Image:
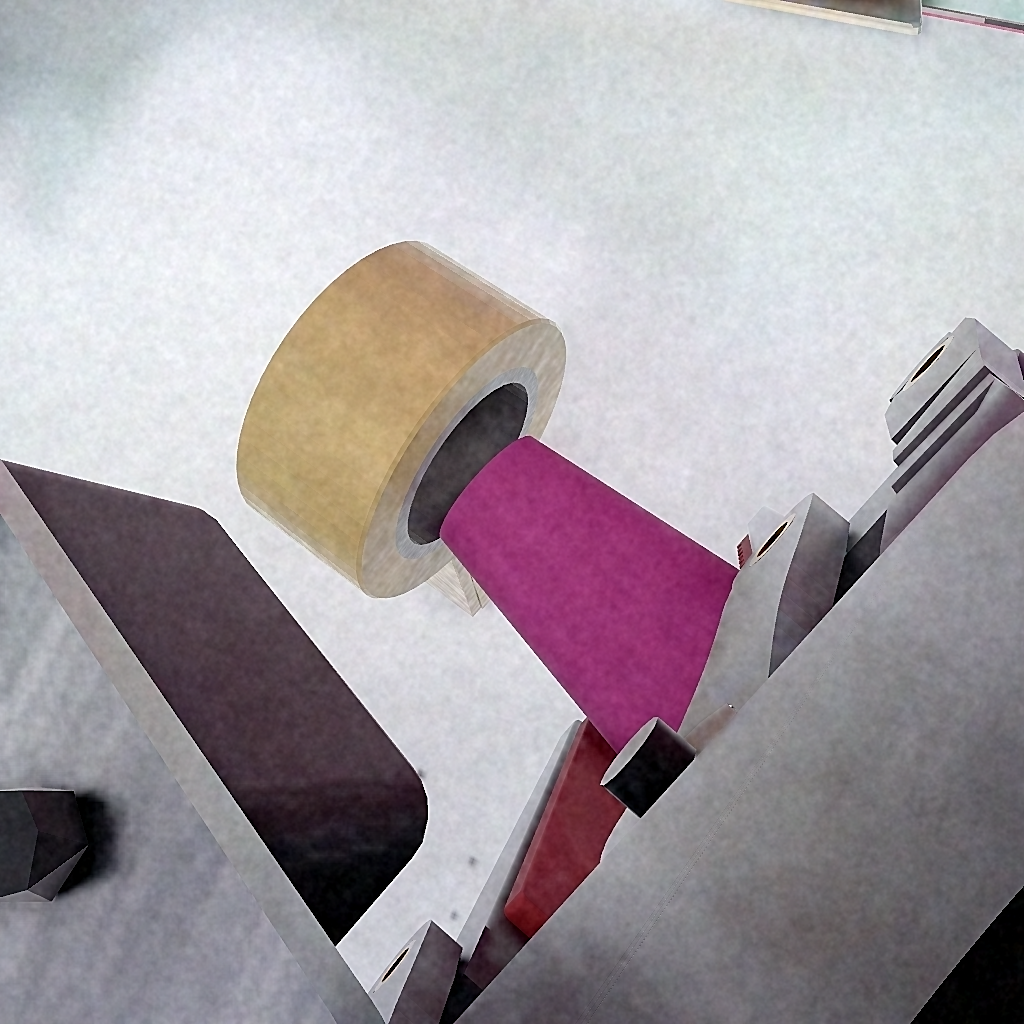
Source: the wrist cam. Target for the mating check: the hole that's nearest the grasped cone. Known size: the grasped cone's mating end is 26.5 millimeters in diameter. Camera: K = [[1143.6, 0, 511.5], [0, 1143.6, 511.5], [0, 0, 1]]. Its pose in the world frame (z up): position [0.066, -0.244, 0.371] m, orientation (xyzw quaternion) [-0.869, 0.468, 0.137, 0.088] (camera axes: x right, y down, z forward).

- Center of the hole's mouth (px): [469, 465]
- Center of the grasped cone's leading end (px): [486, 488]
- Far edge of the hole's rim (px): [493, 482]
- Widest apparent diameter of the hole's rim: 191 px
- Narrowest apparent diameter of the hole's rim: 64 px
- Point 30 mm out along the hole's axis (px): [623, 570]
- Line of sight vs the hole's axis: 71 degrees
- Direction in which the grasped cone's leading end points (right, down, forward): [-0.74, -0.65, 0.20]
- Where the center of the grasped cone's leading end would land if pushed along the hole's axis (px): [461, 470]

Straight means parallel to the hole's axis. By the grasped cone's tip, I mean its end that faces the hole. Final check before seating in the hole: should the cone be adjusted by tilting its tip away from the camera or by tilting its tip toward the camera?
It should be adjusted by tilting its tip 4° away from the camera.

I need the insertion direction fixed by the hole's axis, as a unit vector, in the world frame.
[0.00, 1.00, 0.00]

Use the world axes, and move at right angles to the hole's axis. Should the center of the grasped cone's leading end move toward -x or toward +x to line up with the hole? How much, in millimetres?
1.2 mm +x

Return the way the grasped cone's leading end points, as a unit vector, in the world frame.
[0.12, 0.99, 0.06]

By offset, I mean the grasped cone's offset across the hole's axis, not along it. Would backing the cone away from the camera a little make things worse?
No

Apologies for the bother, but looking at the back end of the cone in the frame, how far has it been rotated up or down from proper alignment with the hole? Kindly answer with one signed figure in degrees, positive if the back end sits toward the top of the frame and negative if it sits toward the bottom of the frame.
-6°

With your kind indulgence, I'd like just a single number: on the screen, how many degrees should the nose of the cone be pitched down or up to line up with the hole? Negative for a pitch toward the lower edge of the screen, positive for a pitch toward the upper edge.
-6°

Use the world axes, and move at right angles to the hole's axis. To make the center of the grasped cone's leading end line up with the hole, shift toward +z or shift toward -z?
-z
